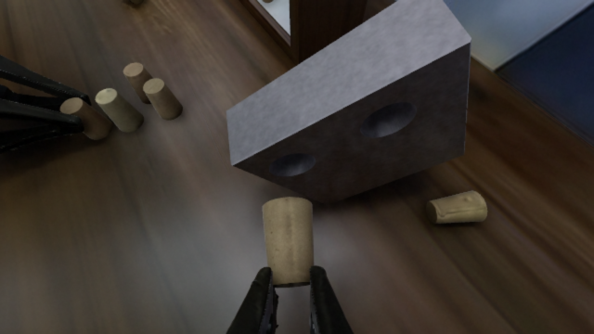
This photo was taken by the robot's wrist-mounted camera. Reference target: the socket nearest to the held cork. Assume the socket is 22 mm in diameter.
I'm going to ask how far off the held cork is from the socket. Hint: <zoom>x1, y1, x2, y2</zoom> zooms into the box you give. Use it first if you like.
<zoom>160, 104, 390, 334</zoom>
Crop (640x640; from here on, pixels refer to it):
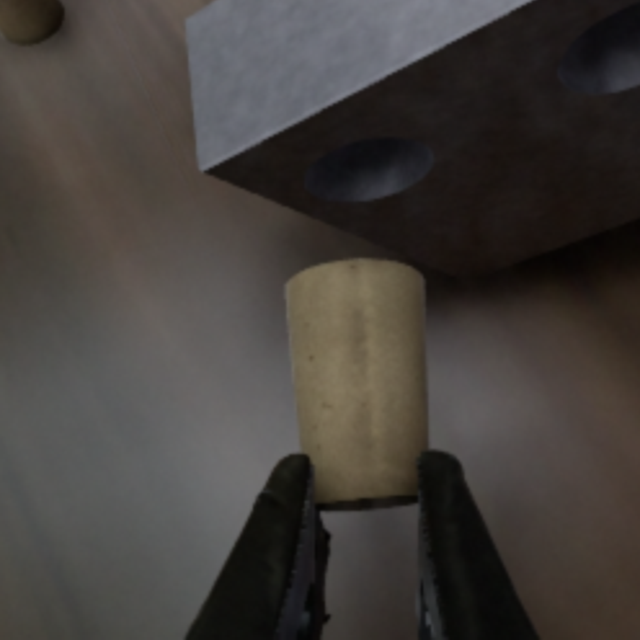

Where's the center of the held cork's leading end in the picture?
(354, 285)

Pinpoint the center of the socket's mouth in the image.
(369, 172)

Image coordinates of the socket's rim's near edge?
(364, 140)

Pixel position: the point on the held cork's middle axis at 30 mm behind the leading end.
(367, 501)

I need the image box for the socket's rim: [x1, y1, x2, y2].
[304, 137, 433, 202]

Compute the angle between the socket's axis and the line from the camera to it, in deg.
63°

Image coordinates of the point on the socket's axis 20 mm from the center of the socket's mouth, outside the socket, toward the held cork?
(393, 285)

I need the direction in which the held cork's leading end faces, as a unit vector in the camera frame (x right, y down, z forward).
[-0.08, -0.86, 0.50]

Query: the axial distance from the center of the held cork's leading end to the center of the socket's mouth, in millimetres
19 mm

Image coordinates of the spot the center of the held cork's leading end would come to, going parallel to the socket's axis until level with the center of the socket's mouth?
(333, 173)

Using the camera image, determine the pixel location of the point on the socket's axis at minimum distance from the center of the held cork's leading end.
(392, 281)

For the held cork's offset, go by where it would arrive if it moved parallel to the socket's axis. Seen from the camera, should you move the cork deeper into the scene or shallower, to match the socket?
Deeper

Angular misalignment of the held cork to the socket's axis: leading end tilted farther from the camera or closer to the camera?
farther

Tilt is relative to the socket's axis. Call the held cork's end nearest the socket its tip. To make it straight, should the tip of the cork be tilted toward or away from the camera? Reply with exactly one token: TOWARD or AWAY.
TOWARD

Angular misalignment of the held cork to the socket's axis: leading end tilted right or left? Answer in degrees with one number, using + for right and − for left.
7

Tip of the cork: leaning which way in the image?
Right

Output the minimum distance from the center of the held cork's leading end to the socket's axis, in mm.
6 mm
